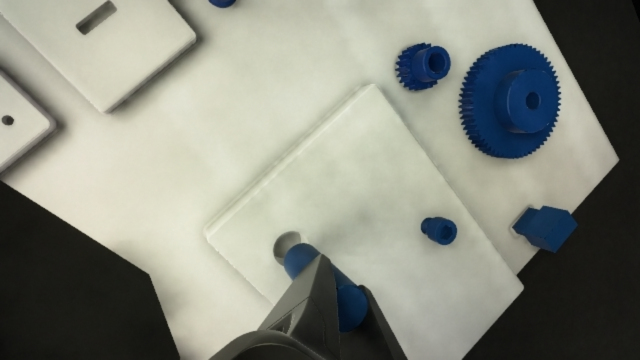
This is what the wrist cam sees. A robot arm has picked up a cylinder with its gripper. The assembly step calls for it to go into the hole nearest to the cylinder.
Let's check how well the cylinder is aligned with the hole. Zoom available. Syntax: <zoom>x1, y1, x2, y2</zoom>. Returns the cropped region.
<zoom>250, 220, 360, 330</zoom>
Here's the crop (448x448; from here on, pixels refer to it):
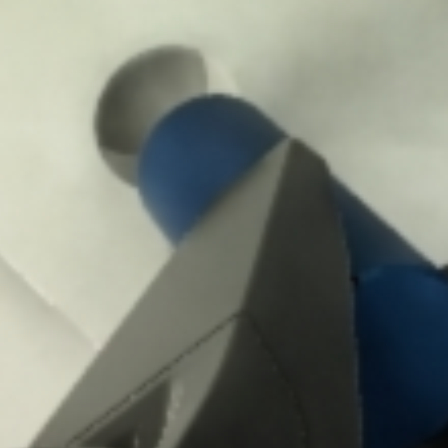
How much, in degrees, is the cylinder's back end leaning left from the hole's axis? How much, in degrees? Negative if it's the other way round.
-1
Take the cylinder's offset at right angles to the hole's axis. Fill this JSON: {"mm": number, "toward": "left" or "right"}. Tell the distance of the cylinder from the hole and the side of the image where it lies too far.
{"mm": 1.1, "toward": "right"}
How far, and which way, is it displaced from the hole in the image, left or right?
1.1 mm right
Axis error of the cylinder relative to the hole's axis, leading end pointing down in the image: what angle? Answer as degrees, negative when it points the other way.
-1
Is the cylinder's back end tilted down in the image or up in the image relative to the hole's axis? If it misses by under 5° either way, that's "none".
none
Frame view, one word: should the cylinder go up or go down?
up
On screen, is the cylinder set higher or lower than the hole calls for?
lower
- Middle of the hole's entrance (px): (168, 119)
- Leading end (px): (208, 166)
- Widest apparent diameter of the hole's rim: 151 px
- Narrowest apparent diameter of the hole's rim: 138 px
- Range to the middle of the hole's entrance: 19.0 cm
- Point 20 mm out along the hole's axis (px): (217, 174)
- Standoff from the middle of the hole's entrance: 12.8 mm
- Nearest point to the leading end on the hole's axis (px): (198, 153)
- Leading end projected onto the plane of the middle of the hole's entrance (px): (178, 132)
